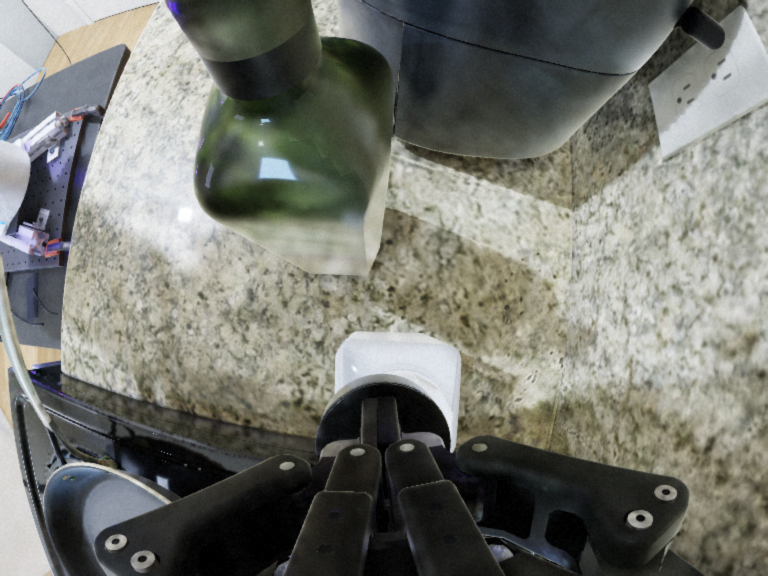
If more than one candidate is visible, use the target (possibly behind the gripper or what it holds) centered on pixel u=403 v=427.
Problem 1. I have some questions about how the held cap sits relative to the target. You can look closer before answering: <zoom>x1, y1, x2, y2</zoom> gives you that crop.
<zoom>260, 260, 530, 530</zoom>
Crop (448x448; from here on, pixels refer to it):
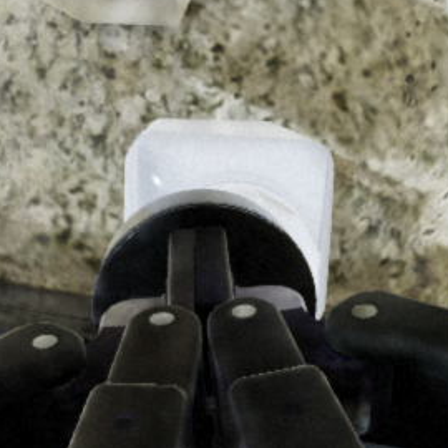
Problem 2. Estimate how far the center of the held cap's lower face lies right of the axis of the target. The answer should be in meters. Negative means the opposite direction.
-0.0107
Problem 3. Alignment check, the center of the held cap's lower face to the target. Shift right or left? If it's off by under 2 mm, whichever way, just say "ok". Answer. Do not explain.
Right
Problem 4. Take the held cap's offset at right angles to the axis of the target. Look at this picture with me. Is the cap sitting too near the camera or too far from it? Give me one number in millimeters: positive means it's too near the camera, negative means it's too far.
+3.5 mm
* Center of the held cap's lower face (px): [201, 285]
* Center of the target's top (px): [238, 277]
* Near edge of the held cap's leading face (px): [182, 189]
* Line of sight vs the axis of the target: 20 degrees
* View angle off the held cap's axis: 20 degrees
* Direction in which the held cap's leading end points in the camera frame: [-0.06, 0.06, 1.00]
